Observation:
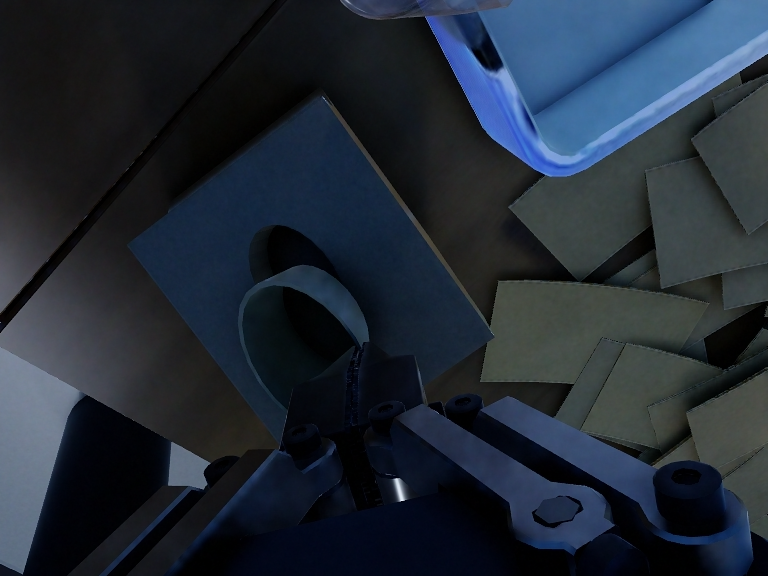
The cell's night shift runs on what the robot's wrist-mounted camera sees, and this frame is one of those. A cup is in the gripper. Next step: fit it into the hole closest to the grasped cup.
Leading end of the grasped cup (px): [325, 315]
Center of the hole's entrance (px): [298, 283]
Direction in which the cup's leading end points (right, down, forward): [0.02, -0.20, 0.98]
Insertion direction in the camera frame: [0.04, -0.14, 0.99]

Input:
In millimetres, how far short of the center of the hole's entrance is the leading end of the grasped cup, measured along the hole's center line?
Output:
Hard to tell from nearly end-on: about 0 to 22 mm. A look from the side would help.
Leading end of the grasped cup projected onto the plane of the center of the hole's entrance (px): [328, 310]
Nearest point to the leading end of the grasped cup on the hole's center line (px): [293, 287]

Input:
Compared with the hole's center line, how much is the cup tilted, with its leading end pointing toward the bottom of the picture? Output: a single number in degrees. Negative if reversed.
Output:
-3

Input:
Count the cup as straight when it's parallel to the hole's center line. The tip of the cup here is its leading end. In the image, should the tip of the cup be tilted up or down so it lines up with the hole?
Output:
down

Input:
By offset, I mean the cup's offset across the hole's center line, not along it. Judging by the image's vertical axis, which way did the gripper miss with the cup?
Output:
Down

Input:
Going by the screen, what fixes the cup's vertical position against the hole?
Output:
Bring it higher

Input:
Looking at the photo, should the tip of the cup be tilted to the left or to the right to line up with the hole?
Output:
To the right.

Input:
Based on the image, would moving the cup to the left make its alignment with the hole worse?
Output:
No

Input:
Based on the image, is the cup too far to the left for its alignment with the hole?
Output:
No
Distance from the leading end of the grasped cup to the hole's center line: 13.2 mm
